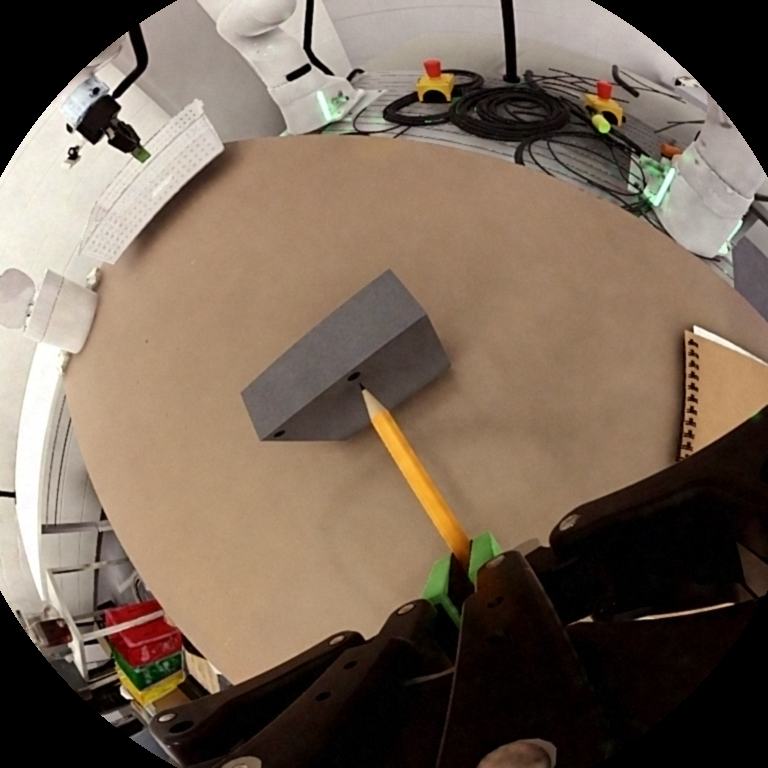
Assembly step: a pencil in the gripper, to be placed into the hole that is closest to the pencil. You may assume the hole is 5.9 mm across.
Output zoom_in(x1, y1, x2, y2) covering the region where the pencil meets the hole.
zoom_in(310, 340, 410, 440)
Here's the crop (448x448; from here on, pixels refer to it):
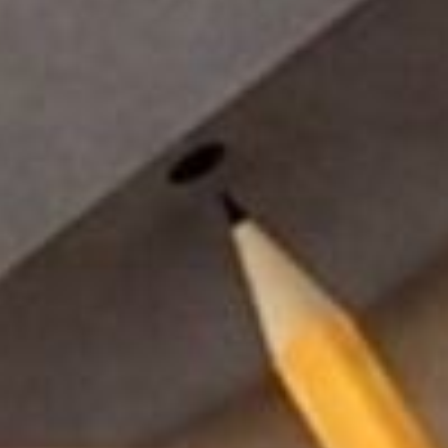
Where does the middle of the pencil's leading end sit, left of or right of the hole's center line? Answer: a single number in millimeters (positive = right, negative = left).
0.5
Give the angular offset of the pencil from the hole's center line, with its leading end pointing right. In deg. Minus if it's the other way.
0
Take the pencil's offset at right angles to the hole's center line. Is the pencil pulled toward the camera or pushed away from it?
pushed
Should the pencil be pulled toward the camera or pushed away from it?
pulled
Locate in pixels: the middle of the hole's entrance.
(197, 163)
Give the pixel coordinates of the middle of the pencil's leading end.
(220, 190)
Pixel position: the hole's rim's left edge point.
(168, 181)
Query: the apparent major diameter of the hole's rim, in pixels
68
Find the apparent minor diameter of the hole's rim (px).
26
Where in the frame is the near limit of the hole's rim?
(190, 152)
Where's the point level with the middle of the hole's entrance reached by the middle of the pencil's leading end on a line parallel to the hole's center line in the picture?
(210, 173)
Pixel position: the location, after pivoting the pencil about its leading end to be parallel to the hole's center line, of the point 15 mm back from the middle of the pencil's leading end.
(307, 330)
